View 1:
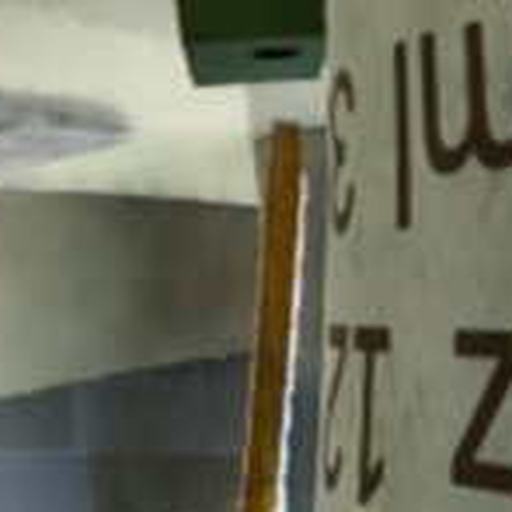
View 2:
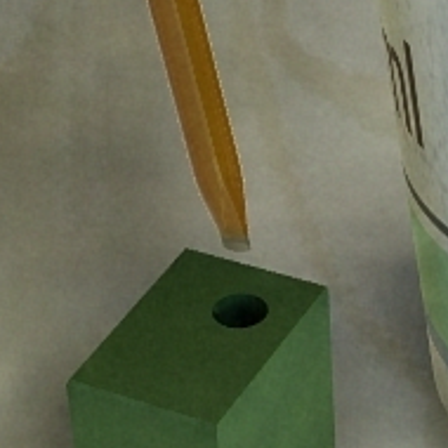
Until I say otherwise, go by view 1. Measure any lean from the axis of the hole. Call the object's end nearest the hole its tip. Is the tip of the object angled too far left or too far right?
Too far right

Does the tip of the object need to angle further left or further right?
Further left

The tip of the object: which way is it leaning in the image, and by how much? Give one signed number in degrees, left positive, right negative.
-9°

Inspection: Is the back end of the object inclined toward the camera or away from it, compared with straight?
The back end is inclined 2° away from the camera.

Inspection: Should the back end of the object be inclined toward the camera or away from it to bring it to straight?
The back end should be inclined 2° toward the camera.
